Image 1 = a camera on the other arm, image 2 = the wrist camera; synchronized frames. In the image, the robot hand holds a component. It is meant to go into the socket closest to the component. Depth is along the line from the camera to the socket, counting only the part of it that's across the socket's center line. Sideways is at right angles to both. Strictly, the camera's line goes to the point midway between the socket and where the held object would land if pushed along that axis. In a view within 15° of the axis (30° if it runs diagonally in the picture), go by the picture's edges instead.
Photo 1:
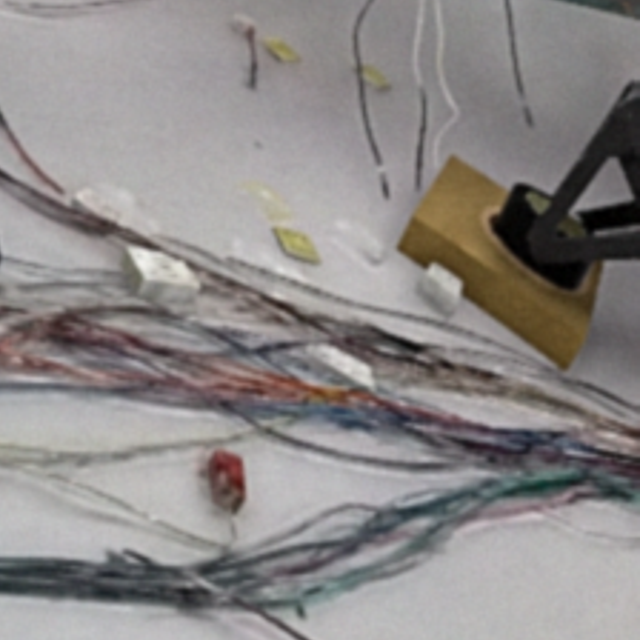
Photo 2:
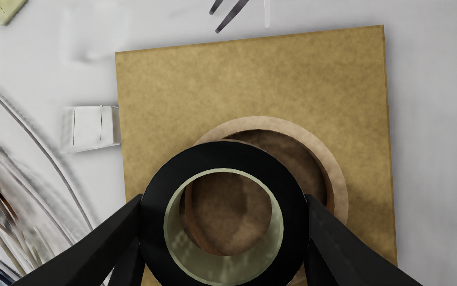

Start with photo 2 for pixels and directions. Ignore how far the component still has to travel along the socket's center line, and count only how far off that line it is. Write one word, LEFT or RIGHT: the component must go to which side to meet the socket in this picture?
RIGHT
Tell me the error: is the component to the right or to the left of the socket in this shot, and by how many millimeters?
To the left, 13 millimeters
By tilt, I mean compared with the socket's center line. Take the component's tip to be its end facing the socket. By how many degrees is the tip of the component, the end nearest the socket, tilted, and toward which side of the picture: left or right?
5° to the left
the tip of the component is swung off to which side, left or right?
left
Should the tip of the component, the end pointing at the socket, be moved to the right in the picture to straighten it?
Yes
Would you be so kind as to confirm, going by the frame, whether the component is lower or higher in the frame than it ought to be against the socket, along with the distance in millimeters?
Lower, 2 mm
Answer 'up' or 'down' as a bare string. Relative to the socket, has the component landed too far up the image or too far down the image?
down
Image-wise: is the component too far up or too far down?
Too far down
